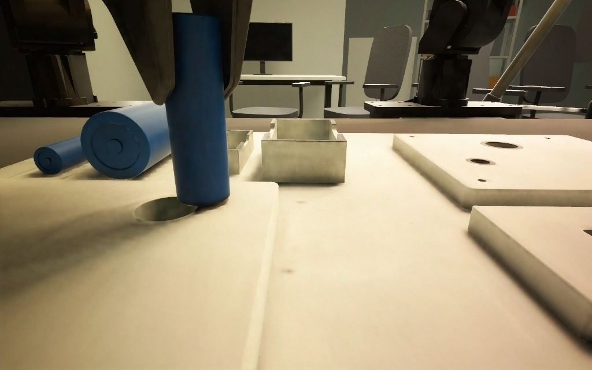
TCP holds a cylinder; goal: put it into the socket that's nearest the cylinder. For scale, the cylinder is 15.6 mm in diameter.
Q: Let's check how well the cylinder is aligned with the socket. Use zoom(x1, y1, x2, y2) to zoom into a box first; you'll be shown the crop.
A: zoom(0, 0, 330, 330)
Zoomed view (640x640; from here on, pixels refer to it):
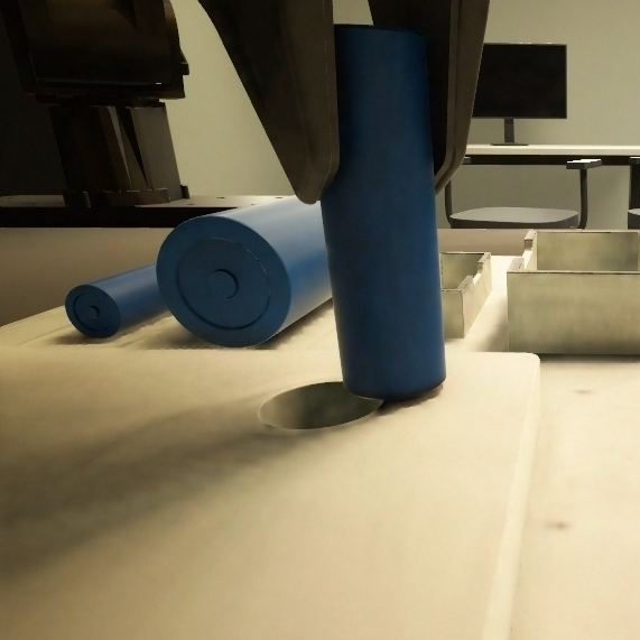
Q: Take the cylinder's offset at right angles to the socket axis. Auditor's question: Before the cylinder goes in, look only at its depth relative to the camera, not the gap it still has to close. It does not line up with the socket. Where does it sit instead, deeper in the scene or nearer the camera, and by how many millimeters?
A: Deeper in the scene, 2.7 mm
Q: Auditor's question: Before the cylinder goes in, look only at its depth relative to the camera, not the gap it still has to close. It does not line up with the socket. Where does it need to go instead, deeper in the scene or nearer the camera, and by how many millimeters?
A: Nearer the camera, 2.7 mm
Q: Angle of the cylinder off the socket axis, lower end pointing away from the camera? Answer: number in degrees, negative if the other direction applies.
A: 1
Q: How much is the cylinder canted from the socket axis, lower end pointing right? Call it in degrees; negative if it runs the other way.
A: 0
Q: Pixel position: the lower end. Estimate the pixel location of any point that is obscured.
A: [396, 381]
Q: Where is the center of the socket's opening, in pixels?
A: [323, 402]
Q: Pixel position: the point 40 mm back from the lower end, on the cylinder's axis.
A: [370, 106]
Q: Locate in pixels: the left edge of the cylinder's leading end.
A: [343, 387]
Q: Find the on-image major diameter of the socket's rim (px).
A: 125 px
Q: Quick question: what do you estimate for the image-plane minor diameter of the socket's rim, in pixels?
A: 44 px
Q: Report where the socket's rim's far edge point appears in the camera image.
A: [323, 382]
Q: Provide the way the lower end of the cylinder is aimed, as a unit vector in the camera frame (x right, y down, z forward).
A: [-0.01, 0.93, 0.36]
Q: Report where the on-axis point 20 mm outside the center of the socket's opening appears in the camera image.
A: [304, 269]
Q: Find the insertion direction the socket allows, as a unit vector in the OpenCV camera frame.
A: [-0.01, 0.94, 0.34]
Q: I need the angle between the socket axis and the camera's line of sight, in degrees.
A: 68 degrees
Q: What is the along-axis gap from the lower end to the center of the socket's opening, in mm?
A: 1.0 mm
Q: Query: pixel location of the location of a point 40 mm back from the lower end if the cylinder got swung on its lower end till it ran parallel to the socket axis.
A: [370, 106]
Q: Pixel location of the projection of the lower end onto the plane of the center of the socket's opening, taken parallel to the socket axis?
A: [396, 387]
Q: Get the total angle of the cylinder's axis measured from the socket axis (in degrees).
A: 1 degree
